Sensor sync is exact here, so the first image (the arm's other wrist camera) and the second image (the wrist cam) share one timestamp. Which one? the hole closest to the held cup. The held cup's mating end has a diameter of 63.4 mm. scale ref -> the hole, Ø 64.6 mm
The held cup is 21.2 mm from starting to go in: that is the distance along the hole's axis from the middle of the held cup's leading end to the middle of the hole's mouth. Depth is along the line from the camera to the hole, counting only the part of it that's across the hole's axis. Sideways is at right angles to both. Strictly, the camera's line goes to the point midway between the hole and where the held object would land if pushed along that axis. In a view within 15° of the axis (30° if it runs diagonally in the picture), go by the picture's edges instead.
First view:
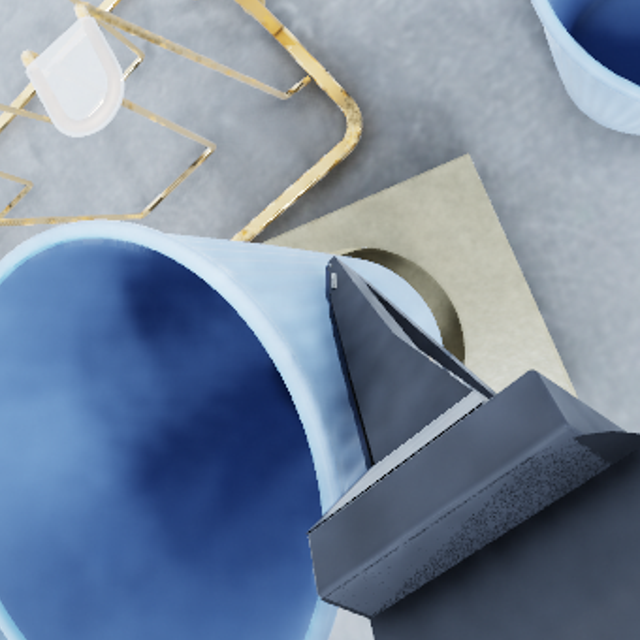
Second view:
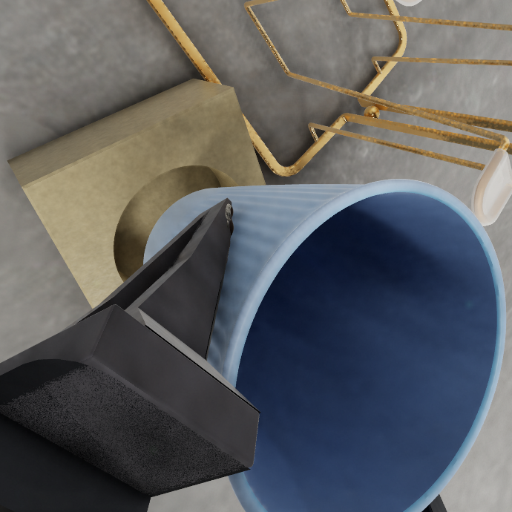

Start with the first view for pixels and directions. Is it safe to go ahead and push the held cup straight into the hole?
No. Tilt the held cup's rear end 9° right and 4° up in the image, pivoting on its leading end. Move the held cup 1 mm left and 1 mm down in the image. Then push it straight in.
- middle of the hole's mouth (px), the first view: (361, 345)
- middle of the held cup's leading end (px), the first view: (350, 351)
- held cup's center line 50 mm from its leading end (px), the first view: (269, 393)
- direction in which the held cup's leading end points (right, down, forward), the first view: [0.52, -0.03, 0.86]
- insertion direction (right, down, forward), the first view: [0.37, 0.03, 0.93]
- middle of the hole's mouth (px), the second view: (187, 236)
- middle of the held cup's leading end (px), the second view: (211, 255)
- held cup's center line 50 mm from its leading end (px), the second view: (270, 291)
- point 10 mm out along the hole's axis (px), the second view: (197, 244)
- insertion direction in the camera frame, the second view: [-0.57, -0.21, 0.79]
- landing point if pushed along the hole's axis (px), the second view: (190, 237)
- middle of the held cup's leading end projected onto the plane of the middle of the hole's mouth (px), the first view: (364, 342)
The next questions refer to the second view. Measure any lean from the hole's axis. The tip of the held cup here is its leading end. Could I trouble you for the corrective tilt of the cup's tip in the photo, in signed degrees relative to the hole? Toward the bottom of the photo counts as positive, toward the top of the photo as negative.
-4°
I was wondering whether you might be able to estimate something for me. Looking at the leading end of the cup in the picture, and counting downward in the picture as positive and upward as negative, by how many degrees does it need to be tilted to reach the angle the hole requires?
-4°
